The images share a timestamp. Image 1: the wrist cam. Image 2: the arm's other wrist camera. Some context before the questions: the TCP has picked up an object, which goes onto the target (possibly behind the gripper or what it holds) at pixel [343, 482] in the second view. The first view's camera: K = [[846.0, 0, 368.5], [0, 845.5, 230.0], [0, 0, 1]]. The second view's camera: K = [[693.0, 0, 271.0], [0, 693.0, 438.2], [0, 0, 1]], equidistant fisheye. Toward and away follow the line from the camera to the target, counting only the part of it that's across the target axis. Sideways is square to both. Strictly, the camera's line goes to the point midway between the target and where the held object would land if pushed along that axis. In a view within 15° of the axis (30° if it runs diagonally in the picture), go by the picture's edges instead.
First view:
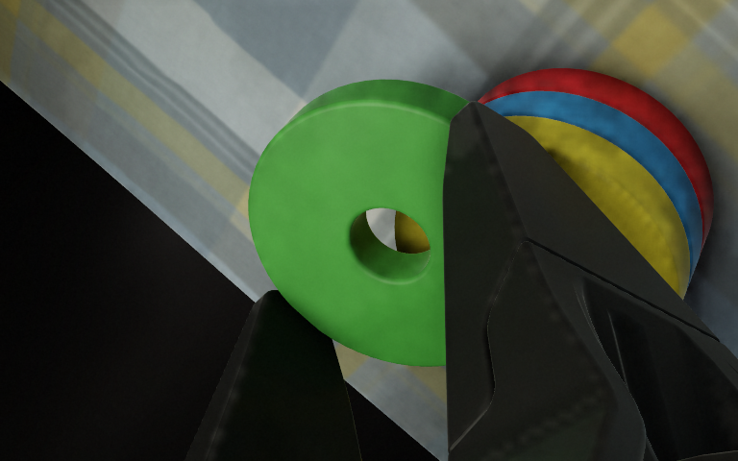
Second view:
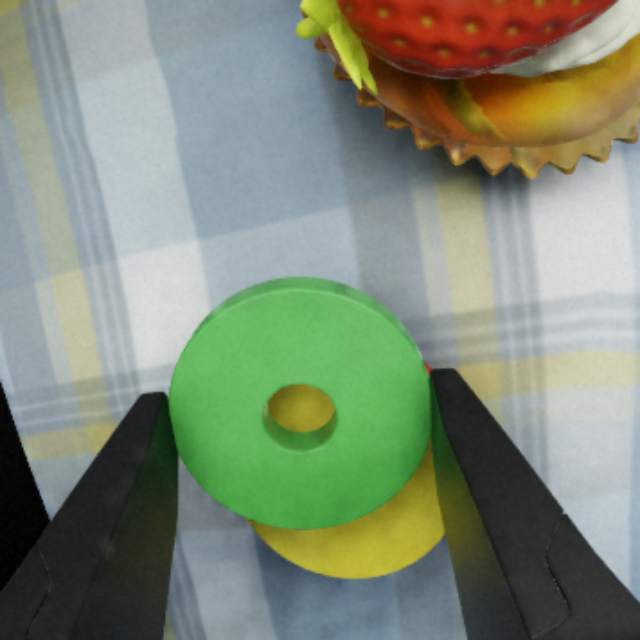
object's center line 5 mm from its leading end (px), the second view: (300, 411)
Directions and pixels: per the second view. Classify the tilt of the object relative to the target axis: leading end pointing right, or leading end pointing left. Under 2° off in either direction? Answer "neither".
left
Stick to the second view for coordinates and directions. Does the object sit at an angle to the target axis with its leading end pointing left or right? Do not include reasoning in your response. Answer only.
left
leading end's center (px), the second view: (301, 400)
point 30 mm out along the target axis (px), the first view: (437, 413)
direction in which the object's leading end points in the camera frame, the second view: [0.08, -0.45, 0.89]
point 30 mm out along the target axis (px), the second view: (310, 570)
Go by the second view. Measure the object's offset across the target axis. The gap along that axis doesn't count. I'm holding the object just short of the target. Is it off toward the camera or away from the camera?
It's off toward the camera.
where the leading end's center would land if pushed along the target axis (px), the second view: (307, 391)
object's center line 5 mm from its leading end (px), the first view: (394, 235)
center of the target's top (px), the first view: (524, 271)
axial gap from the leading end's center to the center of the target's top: 4.6 mm
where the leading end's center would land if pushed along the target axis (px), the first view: (419, 201)
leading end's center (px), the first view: (405, 218)
